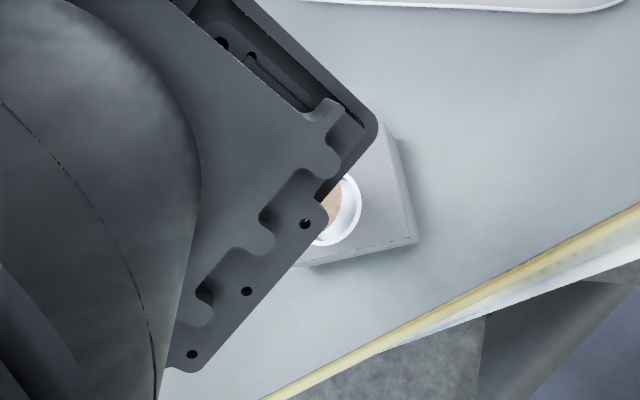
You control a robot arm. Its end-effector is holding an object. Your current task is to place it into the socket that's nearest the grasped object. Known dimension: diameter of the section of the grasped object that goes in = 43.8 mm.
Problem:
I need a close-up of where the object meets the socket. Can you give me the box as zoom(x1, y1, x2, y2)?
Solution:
zoom(250, 120, 410, 280)
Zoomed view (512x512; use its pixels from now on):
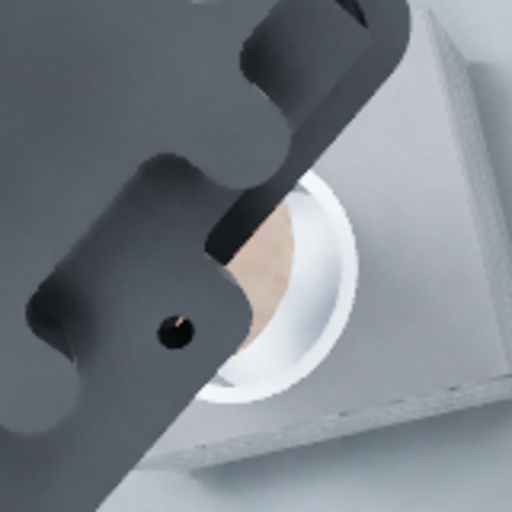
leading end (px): [183, 255]
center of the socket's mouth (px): [234, 274]
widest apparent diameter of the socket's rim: 225 px
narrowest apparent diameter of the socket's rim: 204 px
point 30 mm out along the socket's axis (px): [170, 248]
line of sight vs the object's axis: 28°
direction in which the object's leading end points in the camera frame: [0.41, 0.19, 0.89]
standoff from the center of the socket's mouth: 28.9 mm
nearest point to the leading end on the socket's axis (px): [172, 249]
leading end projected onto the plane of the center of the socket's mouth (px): [244, 279]
